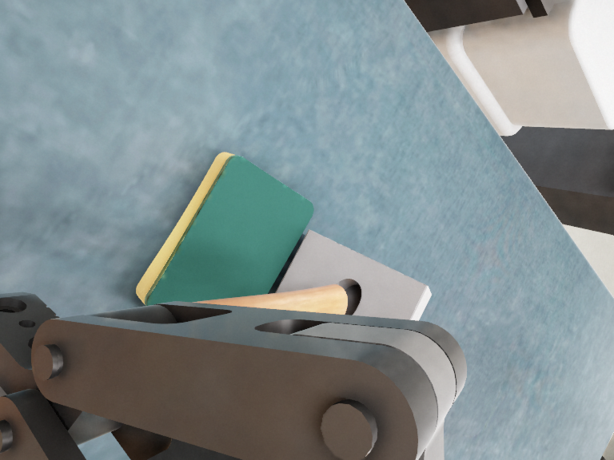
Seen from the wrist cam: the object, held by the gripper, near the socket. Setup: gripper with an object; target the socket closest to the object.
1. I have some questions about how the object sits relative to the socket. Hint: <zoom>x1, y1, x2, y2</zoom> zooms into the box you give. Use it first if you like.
<zoom>260, 250, 380, 370</zoom>
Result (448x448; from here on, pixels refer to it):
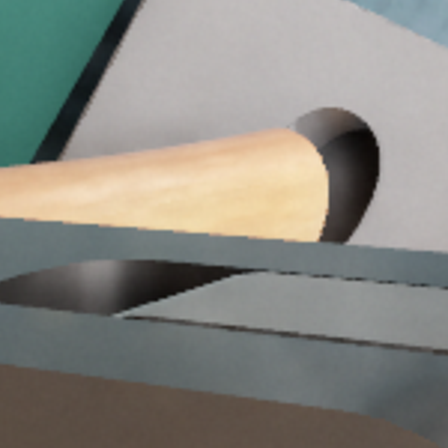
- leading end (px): [270, 211]
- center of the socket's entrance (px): [313, 186]
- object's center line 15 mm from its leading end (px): [225, 222]
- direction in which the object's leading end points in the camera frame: [0.51, 0.04, 0.86]
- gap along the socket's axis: 25.7 mm
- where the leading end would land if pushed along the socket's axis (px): [308, 226]

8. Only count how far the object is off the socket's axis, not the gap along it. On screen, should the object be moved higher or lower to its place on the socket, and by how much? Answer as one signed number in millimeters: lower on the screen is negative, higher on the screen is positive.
+6.9 mm

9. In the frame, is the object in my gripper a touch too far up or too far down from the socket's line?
down

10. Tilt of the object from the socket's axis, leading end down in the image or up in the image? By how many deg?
11° up

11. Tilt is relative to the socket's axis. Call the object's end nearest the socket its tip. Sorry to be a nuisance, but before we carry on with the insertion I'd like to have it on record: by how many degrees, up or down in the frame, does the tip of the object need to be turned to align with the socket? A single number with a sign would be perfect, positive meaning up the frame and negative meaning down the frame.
-11°

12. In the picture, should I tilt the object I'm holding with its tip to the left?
Yes

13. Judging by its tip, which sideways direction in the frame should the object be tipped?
Left

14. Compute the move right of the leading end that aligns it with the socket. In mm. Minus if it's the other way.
1.0
